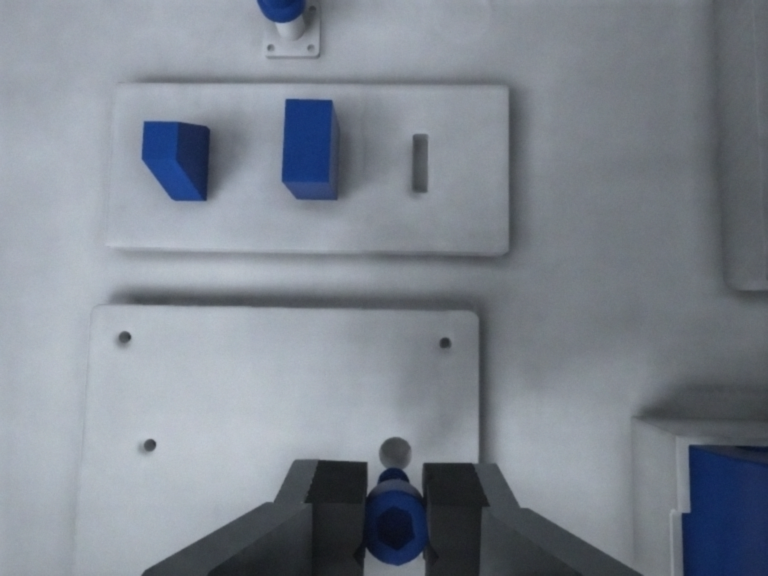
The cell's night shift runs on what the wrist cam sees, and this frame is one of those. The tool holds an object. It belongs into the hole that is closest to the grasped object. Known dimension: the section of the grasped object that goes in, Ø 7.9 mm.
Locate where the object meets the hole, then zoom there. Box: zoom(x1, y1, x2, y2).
zoom(280, 376, 480, 576)
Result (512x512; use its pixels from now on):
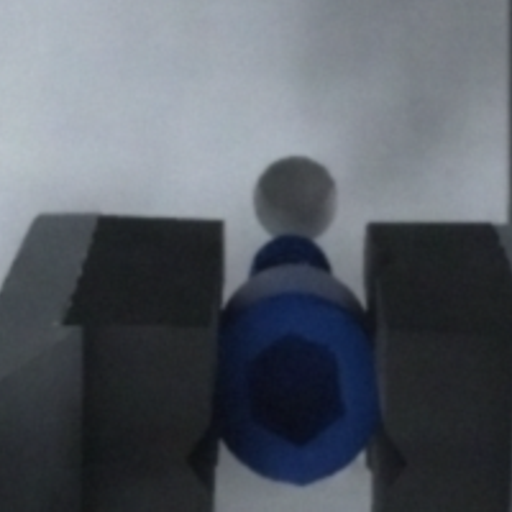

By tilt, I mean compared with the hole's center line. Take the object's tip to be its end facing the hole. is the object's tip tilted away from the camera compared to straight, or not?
yes

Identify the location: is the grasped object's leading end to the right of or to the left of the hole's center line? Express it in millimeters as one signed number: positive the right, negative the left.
-1

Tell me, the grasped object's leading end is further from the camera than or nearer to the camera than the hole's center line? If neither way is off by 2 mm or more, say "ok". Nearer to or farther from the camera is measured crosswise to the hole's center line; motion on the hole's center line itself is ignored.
Further

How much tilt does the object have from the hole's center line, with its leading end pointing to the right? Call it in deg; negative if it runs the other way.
-0.7

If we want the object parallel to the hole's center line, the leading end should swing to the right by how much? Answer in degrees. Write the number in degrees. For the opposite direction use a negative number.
0.7

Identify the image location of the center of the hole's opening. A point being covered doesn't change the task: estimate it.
(296, 199)

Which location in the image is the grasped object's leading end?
(290, 277)

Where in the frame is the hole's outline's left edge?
(254, 199)

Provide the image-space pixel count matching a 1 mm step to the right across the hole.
9.4

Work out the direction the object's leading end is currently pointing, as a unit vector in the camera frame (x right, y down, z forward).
[0.01, 0.19, 0.98]

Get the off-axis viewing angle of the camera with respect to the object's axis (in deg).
14.5

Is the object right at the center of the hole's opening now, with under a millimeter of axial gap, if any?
No

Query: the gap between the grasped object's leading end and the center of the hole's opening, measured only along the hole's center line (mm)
11

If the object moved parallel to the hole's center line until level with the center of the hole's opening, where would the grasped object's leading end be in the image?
(290, 233)
